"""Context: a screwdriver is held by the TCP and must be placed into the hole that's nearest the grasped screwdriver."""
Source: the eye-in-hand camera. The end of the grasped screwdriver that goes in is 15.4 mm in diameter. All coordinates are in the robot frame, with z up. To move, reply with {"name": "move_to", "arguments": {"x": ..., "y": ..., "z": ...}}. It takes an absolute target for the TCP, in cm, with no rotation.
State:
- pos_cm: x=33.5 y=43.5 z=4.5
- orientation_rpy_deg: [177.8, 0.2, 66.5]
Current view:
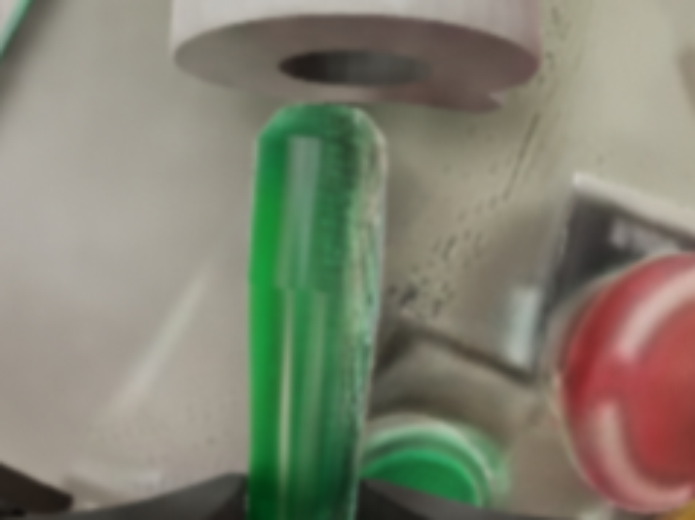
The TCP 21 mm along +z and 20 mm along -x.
{"name": "move_to", "arguments": {"x": 31.5, "y": 43.5, "z": 6.6}}
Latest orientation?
[177.8, 0.2, 66.5]
